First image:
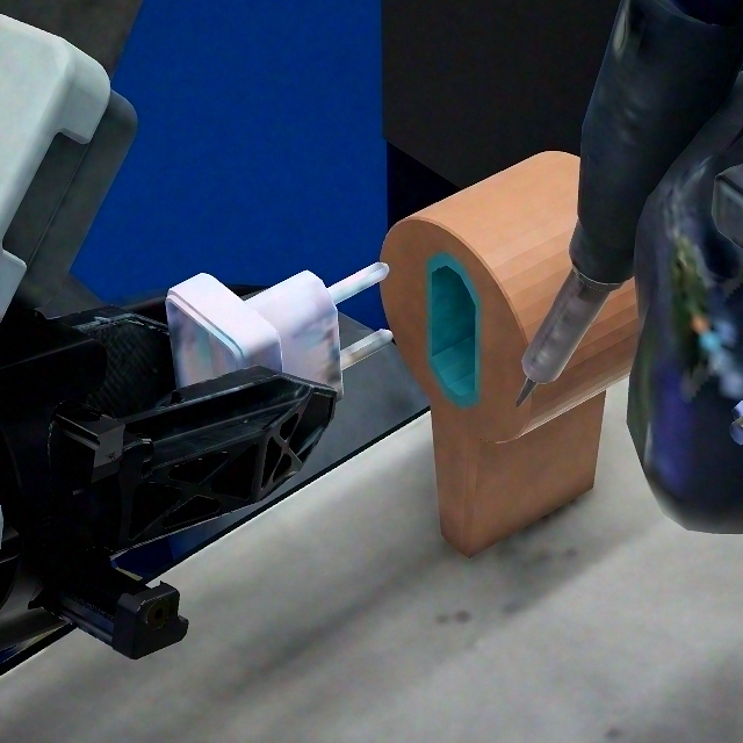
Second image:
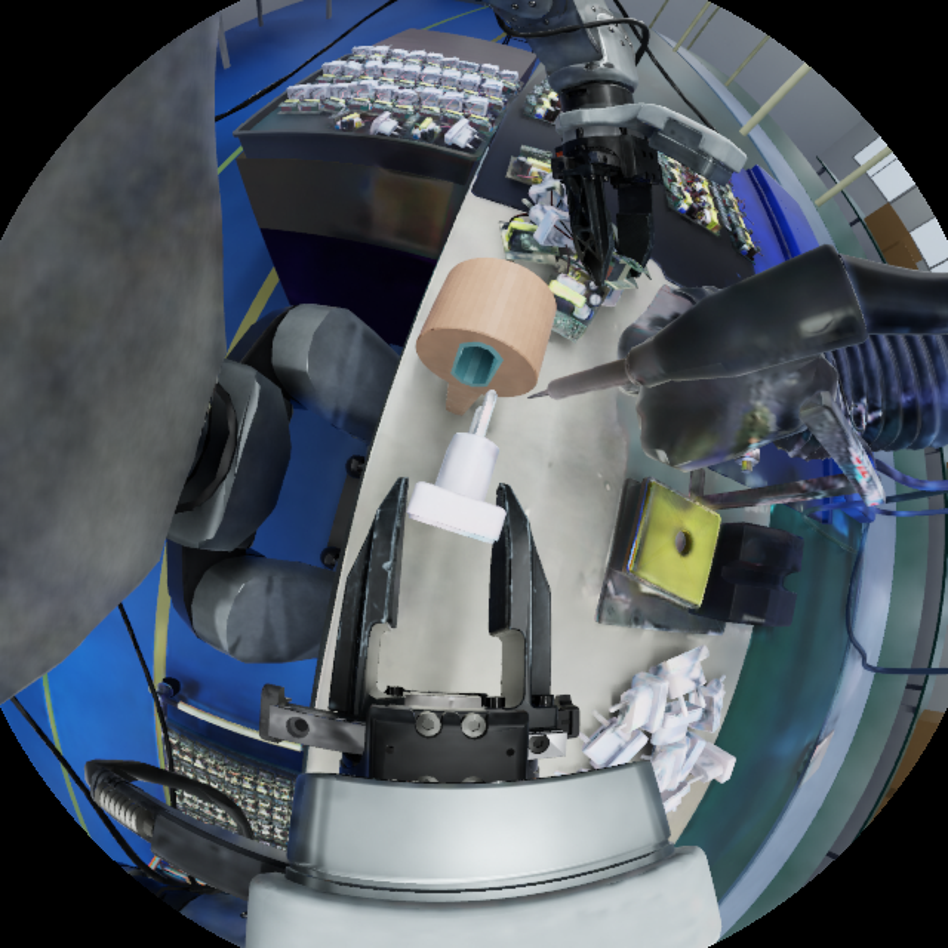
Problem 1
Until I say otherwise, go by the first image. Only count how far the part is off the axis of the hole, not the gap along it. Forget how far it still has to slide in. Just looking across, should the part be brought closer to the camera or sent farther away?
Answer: farther away
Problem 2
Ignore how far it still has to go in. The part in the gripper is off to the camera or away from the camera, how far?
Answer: To the camera, 23 mm.
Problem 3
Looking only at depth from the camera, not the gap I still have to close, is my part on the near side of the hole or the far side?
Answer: It's on the near side.
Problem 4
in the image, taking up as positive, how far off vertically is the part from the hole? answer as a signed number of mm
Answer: +13 mm
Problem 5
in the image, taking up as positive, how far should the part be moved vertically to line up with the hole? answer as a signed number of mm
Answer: -13 mm
